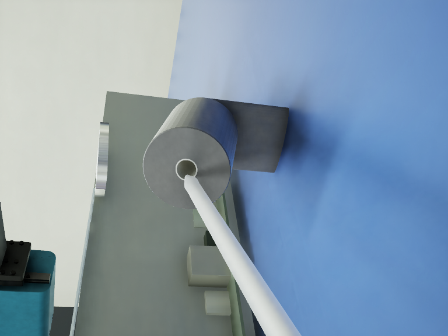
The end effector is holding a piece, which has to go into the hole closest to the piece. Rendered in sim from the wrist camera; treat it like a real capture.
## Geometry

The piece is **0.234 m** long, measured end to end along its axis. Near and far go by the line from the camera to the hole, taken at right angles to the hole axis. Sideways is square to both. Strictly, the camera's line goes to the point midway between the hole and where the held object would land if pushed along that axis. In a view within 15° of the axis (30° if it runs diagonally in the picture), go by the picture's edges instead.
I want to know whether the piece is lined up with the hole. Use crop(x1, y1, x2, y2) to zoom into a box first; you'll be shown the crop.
crop(130, 140, 230, 240)
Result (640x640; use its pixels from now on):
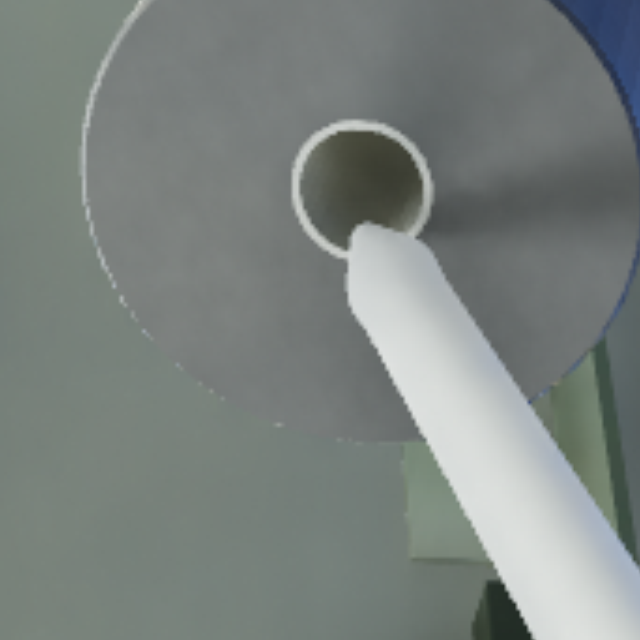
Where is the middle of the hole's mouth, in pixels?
(361, 191)
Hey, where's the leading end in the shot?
(366, 238)
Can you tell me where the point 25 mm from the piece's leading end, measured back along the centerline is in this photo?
(431, 361)
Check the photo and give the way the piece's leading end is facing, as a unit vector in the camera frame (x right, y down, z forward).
[-0.22, -0.25, 0.94]
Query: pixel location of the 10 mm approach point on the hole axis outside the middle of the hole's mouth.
(334, 255)
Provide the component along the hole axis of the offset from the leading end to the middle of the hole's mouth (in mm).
2.4
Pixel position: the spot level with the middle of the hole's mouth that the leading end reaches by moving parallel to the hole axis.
(372, 223)
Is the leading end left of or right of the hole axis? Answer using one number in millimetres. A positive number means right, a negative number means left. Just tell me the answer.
1.4
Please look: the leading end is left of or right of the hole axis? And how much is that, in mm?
1.4 mm right
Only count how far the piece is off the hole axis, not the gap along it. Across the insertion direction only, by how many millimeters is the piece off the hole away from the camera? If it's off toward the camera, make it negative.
+1.7 mm
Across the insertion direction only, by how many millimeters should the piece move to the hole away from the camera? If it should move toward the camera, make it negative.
-1.7 mm
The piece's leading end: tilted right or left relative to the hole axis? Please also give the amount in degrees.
13° left
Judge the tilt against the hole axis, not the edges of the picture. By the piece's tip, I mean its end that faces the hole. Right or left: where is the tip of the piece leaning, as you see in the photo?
left
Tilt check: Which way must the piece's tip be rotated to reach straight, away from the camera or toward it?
The tip must be rotated 14° toward the camera.
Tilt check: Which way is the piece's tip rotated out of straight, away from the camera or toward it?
The tip is rotated 14° away from the camera.
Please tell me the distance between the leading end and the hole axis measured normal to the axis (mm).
2.2
